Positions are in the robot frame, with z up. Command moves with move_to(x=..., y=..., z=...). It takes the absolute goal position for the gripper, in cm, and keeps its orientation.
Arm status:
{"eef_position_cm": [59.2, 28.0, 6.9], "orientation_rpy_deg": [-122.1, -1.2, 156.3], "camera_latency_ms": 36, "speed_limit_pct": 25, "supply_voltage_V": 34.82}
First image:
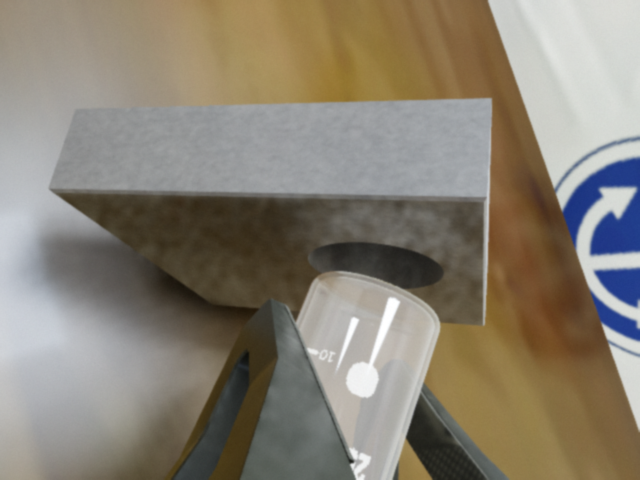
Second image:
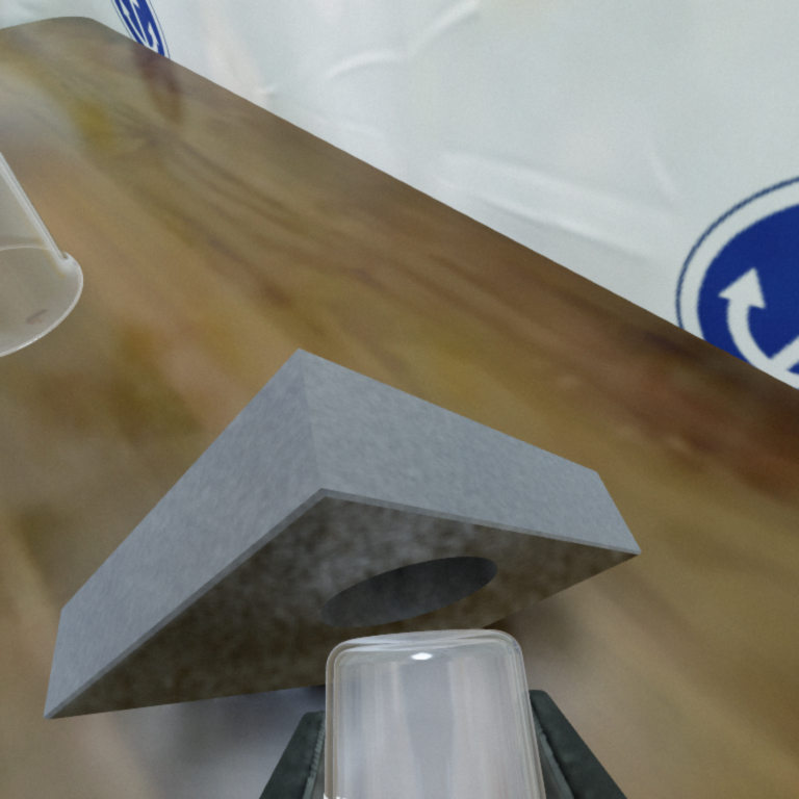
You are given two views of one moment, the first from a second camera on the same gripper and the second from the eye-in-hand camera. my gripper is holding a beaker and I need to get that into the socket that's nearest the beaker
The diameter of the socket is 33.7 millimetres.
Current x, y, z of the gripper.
[59.2, 28.0, 6.9]
